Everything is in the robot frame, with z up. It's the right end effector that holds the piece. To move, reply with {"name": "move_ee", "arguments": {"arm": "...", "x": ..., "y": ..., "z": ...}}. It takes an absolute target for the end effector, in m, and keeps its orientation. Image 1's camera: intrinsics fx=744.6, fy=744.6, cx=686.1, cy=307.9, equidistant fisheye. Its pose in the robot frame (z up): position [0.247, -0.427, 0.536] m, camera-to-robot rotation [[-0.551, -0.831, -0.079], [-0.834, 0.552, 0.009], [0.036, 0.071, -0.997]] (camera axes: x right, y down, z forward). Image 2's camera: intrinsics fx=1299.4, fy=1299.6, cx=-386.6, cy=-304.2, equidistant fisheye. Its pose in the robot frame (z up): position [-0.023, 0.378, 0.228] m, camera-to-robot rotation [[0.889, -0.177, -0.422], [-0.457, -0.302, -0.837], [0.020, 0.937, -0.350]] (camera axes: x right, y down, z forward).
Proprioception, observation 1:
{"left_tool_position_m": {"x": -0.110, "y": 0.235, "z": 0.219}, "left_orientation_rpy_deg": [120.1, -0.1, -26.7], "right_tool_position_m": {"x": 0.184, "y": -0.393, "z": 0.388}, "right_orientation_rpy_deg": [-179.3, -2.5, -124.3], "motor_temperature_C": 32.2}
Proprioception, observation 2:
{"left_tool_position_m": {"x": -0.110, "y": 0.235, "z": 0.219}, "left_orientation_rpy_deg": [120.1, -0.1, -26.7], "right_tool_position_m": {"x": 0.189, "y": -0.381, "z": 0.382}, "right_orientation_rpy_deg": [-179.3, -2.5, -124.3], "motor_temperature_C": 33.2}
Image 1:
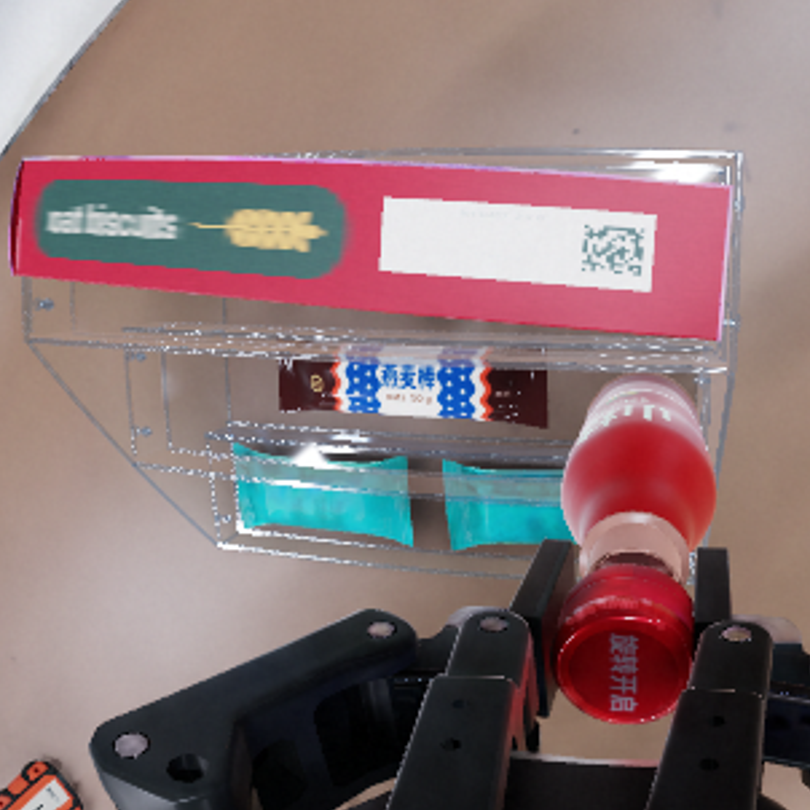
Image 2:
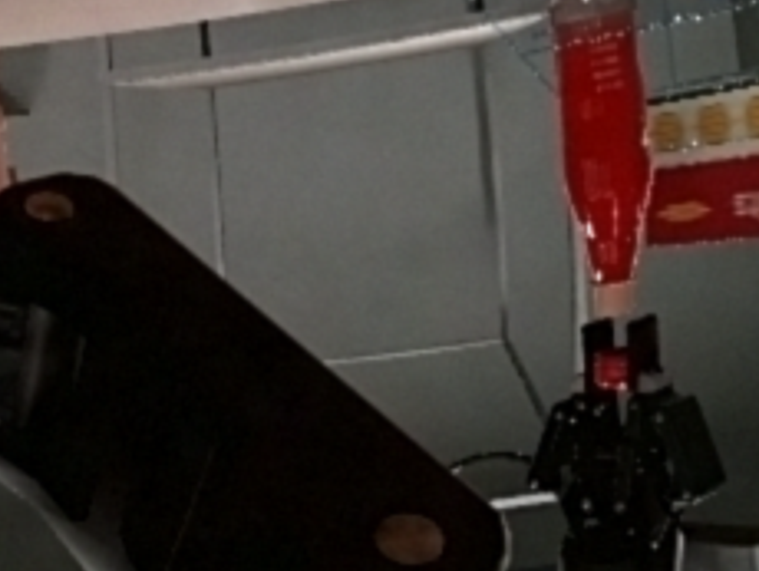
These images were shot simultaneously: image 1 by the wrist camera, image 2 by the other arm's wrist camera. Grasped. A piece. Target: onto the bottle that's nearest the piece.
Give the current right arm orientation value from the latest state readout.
[-179.3, -2.5, -124.3]
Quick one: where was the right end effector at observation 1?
{"x": 0.184, "y": -0.393, "z": 0.388}
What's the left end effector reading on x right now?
-0.110
